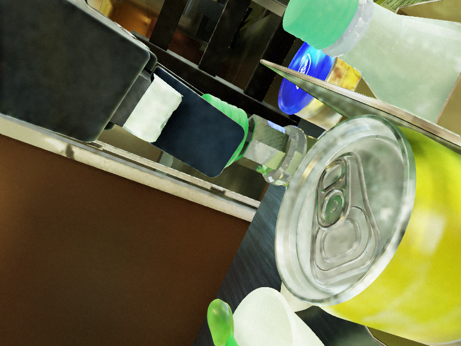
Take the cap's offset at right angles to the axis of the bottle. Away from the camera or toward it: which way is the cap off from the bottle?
away
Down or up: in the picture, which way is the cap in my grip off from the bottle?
down
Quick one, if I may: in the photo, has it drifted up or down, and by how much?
Down, 3 mm
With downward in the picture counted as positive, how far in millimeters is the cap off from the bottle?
+3 mm
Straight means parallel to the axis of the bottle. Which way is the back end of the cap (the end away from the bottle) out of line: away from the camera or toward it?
Toward it
